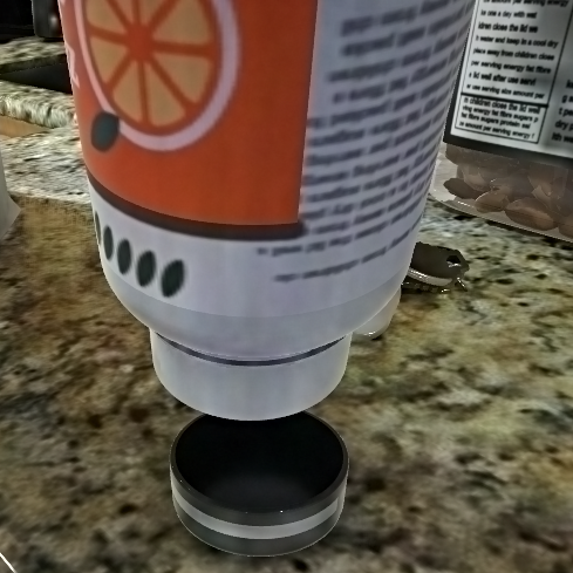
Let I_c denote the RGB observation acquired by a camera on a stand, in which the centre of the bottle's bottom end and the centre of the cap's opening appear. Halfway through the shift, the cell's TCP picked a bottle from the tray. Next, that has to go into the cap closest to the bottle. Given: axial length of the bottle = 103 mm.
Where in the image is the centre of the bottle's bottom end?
(248, 350)

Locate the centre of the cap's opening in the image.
(258, 451)

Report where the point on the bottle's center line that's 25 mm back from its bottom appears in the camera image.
(253, 232)

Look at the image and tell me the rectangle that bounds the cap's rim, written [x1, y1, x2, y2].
[175, 404, 343, 508]

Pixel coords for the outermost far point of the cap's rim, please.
(258, 403)

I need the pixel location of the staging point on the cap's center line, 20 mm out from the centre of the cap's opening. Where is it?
(259, 374)

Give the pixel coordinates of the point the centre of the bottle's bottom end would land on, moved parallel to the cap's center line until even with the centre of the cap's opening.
(247, 465)

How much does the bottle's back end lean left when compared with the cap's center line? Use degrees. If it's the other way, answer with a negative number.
-1

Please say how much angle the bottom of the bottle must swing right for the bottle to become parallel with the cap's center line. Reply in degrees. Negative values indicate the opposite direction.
1

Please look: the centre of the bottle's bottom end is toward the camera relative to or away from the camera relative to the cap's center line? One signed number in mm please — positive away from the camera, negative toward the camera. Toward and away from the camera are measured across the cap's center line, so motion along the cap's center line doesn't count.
-5

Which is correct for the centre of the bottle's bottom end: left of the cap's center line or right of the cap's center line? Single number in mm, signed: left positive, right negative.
2

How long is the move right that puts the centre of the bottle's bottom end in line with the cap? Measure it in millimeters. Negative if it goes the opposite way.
2

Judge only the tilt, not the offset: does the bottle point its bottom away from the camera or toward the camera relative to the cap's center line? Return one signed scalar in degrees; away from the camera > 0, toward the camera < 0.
11
